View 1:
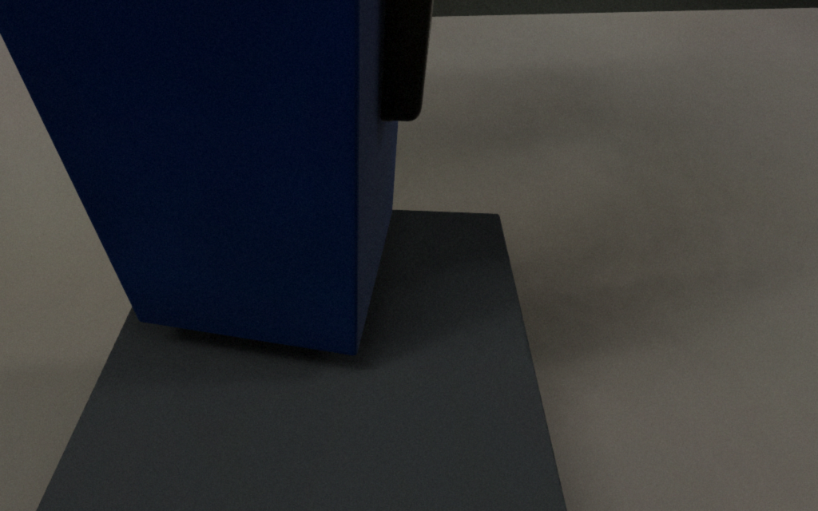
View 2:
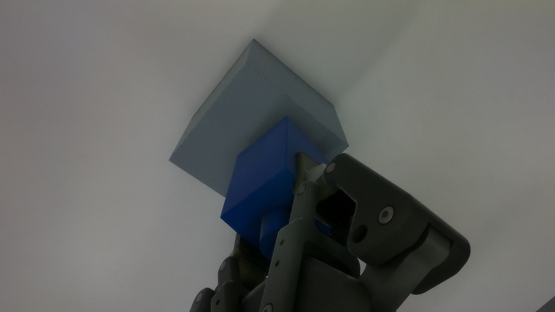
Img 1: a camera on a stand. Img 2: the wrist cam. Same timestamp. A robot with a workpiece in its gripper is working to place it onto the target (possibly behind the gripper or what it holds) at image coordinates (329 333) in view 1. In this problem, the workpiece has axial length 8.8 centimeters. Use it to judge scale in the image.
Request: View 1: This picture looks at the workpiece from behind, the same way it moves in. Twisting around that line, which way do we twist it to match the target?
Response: Counterclockwise.

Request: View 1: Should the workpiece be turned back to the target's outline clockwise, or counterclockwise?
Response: counterclockwise

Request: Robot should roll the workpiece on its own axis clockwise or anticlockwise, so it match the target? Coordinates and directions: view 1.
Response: anticlockwise

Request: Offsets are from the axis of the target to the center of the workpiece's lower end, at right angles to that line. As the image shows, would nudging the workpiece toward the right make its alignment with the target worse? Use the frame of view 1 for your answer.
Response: No

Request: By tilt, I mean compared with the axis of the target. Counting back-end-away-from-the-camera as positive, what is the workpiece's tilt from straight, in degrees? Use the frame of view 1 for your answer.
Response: -2 degrees

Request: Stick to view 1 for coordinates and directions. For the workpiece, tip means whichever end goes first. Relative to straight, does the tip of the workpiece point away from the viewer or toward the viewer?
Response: away

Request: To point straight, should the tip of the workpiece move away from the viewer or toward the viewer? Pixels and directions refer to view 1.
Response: toward

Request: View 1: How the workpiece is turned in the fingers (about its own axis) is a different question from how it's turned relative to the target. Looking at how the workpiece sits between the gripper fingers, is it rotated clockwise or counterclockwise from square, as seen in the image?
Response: Clockwise

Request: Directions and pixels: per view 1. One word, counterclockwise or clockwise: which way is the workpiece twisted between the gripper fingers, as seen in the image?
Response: clockwise

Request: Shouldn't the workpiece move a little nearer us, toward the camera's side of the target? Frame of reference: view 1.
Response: Yes
